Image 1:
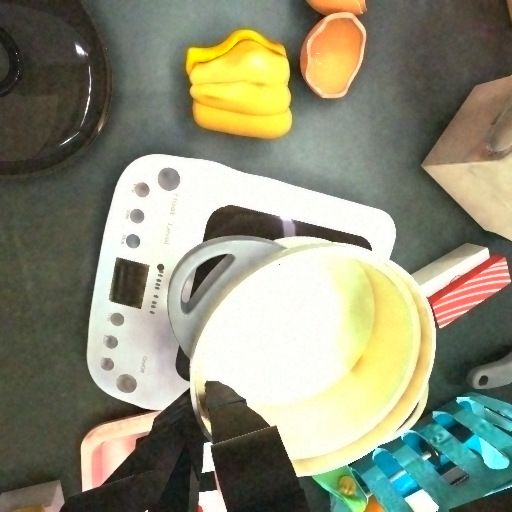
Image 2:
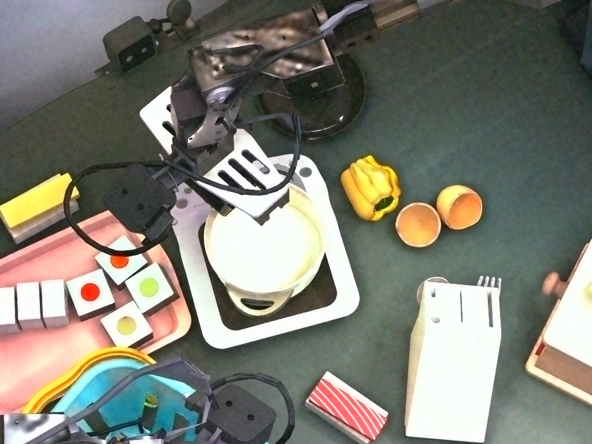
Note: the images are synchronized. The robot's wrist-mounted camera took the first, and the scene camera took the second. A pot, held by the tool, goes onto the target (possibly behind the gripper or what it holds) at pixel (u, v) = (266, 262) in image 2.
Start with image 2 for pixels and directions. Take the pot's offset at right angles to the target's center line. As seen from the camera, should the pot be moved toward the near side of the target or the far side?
near

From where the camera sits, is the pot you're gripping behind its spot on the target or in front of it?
Behind

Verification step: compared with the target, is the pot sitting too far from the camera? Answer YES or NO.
YES

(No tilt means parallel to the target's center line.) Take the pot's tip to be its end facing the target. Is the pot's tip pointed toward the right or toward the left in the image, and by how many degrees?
Toward the right, 3.3°

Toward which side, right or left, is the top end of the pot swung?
left

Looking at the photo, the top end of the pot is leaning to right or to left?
left

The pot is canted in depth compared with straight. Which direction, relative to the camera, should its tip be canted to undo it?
Away from the camera
